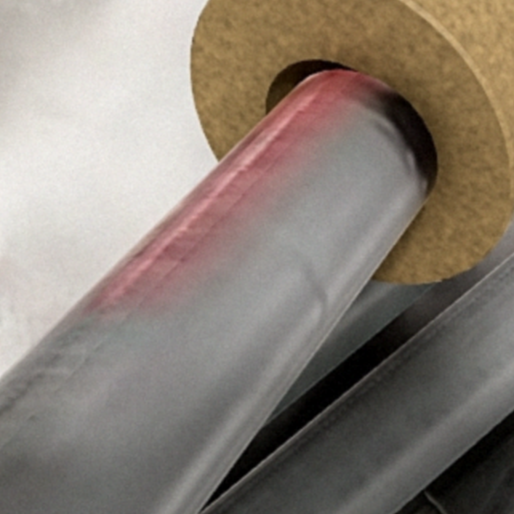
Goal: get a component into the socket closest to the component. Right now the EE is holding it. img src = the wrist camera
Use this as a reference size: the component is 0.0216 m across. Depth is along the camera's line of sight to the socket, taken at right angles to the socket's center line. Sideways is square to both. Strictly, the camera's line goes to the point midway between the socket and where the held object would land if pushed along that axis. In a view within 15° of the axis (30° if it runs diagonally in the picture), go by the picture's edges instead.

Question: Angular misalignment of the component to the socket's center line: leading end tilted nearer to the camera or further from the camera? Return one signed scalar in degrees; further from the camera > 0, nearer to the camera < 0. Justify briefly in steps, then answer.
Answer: If it were straight, the component would be seen about 46° from end-on
It's seen about 43° from end-on
Its rear end leans 46 - 43 = 3° nearer to the camera, so its leading end points further from the camera
Answer: 3
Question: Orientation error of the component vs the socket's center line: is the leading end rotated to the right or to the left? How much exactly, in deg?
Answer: left, 1°
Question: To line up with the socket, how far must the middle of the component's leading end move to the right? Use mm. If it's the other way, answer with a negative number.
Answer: -2.3
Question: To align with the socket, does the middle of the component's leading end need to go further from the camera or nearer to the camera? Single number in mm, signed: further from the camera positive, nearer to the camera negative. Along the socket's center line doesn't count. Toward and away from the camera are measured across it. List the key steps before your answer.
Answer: Leading end at (358, 147), socket at (340, 139)
Gap along the axis ≈ 1.9 mm
Pushed straight in, it lands at (365, 139)
Its miss has a component of 17.5 px nearer to the camera
Scale that way ≈ 5.41 px/mm
Offset = 17.5 / 5.41 = 3.2 mm
Answer: 3.2
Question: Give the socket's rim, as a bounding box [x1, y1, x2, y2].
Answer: [265, 59, 419, 212]
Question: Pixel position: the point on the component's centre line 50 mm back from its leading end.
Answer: (120, 422)
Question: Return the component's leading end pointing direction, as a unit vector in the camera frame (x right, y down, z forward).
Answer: [0.45, -0.60, 0.66]
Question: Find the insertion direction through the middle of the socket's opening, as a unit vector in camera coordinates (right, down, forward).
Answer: [0.50, -0.61, 0.61]
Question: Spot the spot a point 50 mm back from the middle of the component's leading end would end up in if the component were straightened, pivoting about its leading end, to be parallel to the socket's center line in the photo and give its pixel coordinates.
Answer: (102, 426)
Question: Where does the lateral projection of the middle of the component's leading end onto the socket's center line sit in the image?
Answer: (333, 147)
